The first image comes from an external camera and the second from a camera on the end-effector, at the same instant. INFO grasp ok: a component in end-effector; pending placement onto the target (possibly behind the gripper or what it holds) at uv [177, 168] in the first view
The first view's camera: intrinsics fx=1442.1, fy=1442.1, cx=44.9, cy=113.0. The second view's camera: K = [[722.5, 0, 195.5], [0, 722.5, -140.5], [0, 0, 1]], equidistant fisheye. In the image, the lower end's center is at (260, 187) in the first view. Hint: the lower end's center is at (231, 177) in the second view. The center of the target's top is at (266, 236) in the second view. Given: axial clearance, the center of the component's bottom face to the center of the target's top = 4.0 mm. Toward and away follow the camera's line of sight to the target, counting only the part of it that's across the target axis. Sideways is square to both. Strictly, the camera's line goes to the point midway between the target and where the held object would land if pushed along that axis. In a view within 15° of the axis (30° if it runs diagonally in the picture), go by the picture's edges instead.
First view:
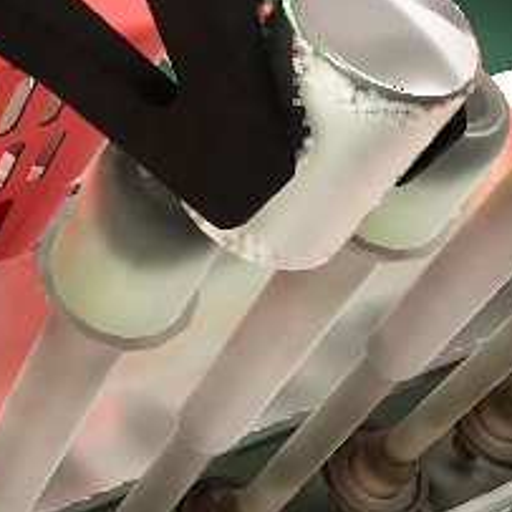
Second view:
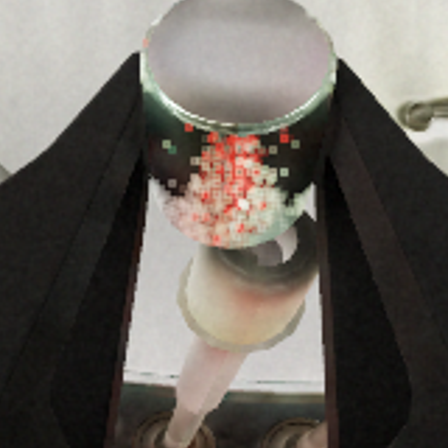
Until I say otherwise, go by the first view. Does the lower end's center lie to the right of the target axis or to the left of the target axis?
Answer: right
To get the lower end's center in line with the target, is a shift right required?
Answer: no
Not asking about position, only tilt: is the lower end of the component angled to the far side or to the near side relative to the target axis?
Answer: near side
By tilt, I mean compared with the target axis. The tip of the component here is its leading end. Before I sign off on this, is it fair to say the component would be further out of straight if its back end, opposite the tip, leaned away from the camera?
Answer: Yes
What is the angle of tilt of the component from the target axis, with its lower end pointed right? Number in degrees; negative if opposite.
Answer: -4
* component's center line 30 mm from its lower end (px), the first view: (376, 28)
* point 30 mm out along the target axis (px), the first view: (258, 13)
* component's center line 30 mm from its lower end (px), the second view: (238, 61)
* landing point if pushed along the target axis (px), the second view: (228, 189)
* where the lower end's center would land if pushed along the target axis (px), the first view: (249, 205)
